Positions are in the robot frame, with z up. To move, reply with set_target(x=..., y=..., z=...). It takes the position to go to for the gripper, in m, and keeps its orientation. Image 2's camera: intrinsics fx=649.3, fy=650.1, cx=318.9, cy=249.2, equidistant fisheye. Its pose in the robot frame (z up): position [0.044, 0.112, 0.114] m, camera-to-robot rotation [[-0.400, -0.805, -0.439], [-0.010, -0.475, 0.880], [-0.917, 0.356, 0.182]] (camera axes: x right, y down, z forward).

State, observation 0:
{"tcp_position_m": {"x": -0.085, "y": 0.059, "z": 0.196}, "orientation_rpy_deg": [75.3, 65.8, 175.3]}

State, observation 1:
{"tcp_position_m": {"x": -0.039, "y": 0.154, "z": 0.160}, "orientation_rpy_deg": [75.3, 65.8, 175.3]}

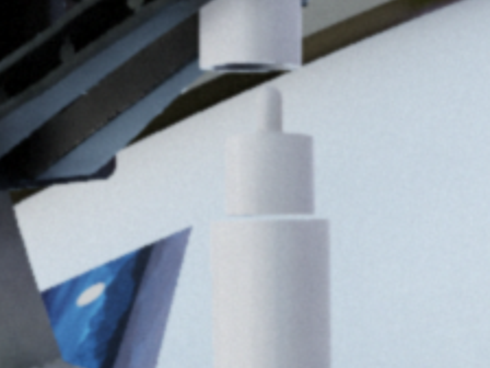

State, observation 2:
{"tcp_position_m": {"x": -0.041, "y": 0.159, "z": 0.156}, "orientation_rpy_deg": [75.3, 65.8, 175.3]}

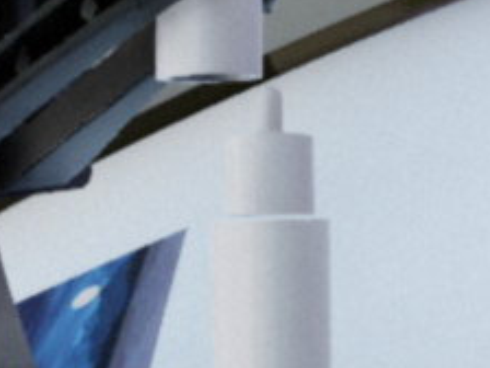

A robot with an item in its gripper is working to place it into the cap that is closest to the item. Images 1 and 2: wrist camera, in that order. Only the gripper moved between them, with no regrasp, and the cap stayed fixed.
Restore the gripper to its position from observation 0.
set_target(x=-0.085, y=0.059, z=0.196)
